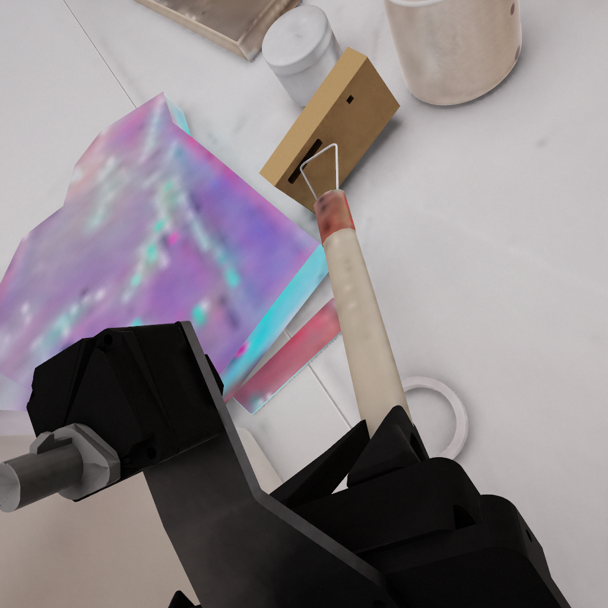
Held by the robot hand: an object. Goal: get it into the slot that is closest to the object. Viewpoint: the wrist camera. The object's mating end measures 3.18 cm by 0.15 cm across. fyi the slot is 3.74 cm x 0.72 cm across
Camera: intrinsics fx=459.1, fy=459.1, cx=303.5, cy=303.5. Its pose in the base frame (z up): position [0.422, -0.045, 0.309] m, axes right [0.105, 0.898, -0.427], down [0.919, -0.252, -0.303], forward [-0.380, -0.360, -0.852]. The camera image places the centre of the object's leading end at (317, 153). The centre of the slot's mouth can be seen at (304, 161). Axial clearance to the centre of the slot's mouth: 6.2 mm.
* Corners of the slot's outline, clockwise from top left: (318, 137), (323, 142), (292, 184), (286, 180)
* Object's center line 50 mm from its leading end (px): (328, 197)
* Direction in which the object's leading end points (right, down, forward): [-0.13, -0.77, 0.62]
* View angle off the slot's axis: 47.5 degrees
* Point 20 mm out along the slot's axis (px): (321, 174)
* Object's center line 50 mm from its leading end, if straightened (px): (363, 187)
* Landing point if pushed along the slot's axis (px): (312, 149)

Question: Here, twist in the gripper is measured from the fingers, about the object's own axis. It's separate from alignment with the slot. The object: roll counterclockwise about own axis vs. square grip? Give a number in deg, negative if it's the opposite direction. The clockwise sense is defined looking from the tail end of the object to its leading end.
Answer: -1.6

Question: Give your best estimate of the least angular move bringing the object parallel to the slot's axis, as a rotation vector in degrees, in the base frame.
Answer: [-8, 12, 25]

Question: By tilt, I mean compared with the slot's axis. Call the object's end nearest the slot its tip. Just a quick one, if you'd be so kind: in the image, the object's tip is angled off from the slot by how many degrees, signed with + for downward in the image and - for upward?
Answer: -21.4°

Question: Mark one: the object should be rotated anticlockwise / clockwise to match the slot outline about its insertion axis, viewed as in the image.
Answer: anticlockwise

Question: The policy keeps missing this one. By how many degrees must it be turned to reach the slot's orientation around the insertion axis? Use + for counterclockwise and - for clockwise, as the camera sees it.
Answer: 6.7°

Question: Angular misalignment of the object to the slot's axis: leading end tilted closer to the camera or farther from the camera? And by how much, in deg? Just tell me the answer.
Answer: Farther, 20.0 degrees

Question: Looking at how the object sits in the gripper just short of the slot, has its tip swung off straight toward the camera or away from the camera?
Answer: Its tip has swung 20.0° away from the camera.

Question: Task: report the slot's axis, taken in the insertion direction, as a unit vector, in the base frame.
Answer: [-0.83, -0.56, 0.00]

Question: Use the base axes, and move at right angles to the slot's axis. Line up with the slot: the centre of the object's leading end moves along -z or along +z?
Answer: -z

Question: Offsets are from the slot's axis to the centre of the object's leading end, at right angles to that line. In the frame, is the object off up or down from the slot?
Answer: up

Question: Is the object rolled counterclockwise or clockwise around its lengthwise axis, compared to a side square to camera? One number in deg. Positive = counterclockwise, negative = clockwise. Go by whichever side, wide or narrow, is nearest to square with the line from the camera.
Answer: 20.2

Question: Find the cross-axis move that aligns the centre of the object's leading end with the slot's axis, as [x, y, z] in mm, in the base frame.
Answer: [5.3, -7.7, -2.8]
